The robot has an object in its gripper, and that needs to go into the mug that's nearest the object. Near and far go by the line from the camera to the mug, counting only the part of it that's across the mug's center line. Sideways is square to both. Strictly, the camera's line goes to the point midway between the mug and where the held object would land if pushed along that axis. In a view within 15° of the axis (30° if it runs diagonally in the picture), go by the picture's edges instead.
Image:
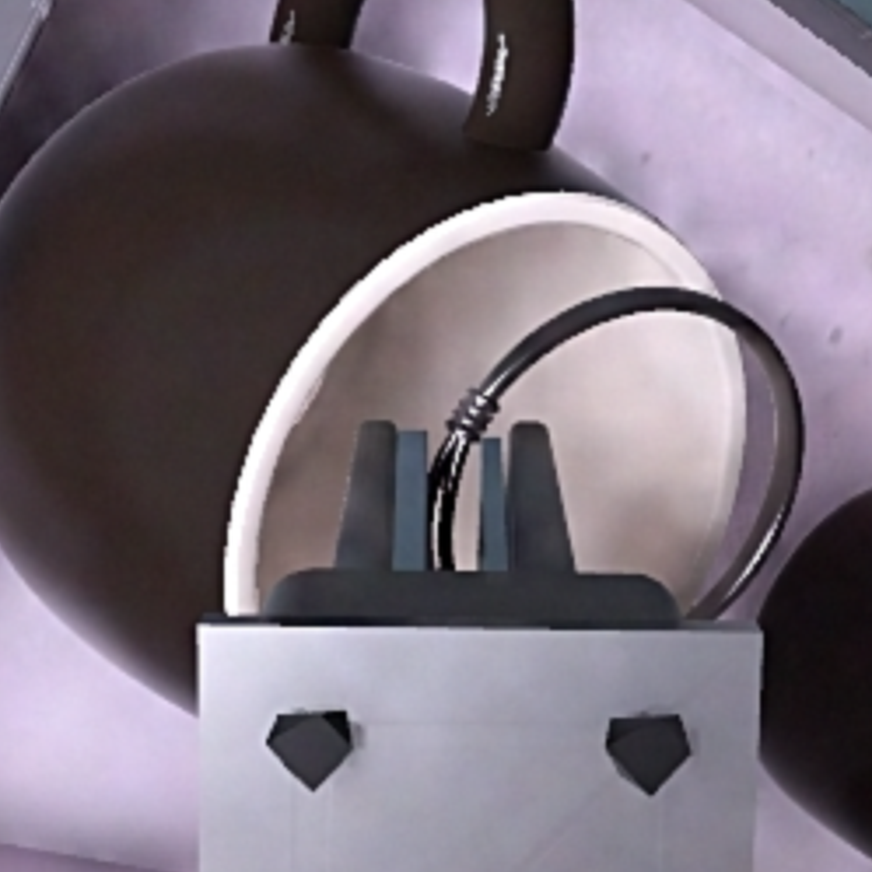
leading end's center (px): x=604, y=487
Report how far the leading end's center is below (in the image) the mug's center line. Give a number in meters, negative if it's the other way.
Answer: -0.0071
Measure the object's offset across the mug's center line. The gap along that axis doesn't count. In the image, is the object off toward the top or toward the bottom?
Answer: Top
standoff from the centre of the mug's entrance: 0.0104 m
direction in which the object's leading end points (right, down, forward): [-0.45, -0.37, 0.82]
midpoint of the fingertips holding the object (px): x=451, y=513
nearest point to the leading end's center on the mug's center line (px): x=573, y=545
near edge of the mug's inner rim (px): x=309, y=396
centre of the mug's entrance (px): x=513, y=509
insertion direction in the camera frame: [-0.58, -0.30, 0.76]
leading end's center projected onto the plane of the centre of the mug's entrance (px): x=543, y=453
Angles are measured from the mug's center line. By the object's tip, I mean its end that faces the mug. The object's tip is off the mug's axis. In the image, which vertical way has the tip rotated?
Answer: Up
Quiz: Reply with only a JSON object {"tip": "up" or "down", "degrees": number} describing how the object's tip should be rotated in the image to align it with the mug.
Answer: {"tip": "down", "degrees": 7}
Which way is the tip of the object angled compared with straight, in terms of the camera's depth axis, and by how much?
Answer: Away from the camera, 6°
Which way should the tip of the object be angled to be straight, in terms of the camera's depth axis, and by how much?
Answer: Toward the camera, 6°
